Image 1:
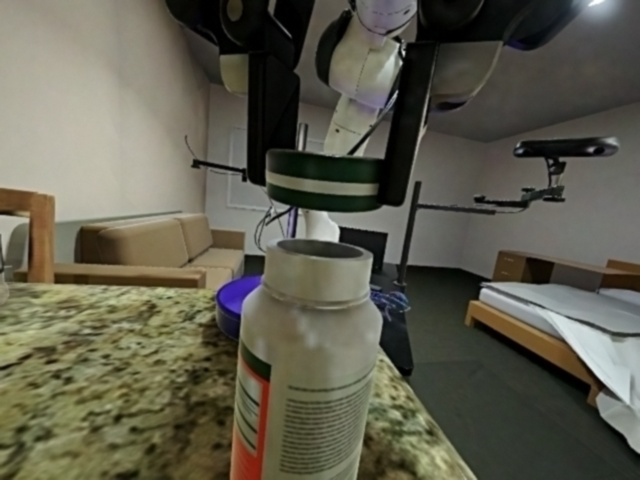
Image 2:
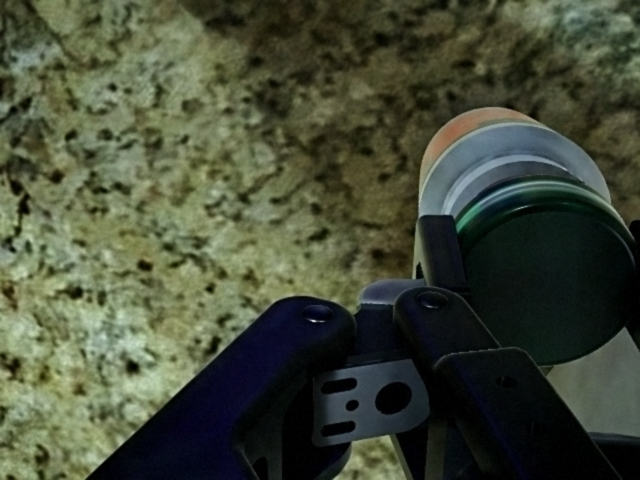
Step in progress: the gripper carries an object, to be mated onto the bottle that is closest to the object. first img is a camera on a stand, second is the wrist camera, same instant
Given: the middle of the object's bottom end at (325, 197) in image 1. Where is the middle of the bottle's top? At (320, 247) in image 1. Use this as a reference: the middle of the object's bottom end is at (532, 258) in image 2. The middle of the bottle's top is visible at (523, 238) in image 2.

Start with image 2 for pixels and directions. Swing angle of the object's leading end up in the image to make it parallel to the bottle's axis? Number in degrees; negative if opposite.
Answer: -13

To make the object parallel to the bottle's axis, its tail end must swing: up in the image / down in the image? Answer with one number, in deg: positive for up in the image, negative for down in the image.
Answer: 13

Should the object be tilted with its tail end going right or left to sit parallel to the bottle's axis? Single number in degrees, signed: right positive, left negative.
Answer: -3

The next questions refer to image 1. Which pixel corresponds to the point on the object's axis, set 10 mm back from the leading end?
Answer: (327, 166)

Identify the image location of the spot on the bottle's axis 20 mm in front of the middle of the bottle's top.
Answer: (326, 190)

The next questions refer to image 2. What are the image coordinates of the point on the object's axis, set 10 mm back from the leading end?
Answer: (540, 281)

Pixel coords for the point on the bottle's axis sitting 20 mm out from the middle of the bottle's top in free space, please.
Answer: (535, 259)

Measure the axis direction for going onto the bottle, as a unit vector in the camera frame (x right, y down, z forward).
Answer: [0.13, -0.23, 0.97]

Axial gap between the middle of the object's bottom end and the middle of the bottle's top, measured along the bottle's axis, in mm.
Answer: 17.8 mm

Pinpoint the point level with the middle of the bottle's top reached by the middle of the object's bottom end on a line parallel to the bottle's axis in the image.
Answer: (522, 239)

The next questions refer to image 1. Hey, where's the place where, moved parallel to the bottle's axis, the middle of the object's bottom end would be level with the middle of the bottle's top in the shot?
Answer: (319, 247)
